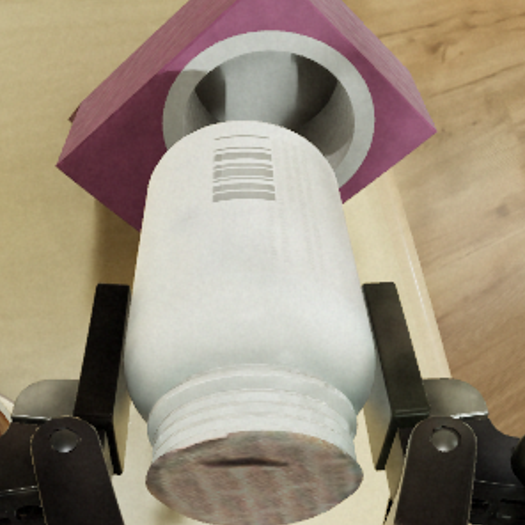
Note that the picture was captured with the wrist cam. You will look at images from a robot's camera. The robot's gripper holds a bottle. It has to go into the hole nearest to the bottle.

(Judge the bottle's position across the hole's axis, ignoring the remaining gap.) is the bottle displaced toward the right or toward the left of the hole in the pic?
toward the left

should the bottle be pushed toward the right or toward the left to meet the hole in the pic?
toward the right
